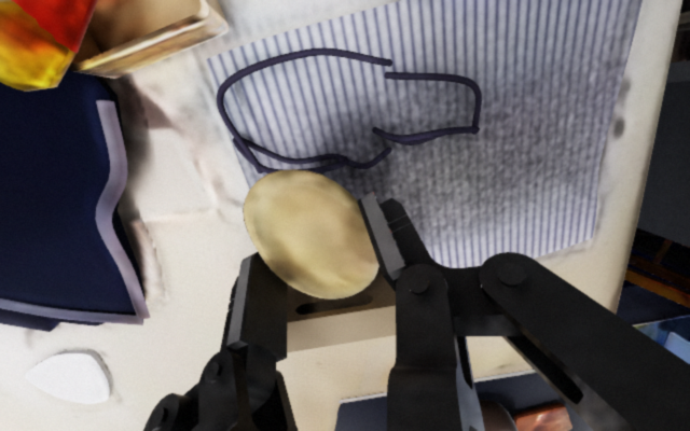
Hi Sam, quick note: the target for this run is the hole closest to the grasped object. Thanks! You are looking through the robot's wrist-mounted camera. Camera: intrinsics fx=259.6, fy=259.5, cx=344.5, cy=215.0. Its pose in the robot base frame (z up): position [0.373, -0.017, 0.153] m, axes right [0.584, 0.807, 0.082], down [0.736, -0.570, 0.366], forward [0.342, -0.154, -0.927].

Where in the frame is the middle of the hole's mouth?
[334, 304]
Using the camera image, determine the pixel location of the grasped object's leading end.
[352, 292]
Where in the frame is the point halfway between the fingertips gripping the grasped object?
[318, 246]
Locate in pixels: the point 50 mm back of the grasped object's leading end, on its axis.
[307, 228]
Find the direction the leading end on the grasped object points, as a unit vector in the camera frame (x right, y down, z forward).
[0.36, 0.68, 0.63]
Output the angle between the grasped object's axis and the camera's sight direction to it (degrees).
35.7°
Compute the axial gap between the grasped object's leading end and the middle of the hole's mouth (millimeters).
2 mm
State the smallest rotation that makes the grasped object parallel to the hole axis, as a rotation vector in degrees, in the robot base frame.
[-9, -16, -16]
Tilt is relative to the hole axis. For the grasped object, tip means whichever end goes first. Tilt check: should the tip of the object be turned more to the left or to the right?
left
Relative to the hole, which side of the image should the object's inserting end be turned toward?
Left
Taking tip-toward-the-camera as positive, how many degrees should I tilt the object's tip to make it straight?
18.2 degrees
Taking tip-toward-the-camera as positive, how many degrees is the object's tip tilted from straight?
-18.2 degrees
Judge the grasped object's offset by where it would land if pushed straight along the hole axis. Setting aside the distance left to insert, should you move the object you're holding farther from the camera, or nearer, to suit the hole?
Nearer
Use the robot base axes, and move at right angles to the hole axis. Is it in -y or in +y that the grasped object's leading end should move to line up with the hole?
-y
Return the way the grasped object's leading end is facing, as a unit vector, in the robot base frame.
[0.93, -0.19, -0.31]
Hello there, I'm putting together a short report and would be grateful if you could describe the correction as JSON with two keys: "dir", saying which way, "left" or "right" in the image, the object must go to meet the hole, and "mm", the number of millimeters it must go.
{"dir": "left", "mm": 10}
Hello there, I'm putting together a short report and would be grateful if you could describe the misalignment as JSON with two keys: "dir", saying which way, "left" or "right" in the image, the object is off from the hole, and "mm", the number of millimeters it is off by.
{"dir": "right", "mm": 10}
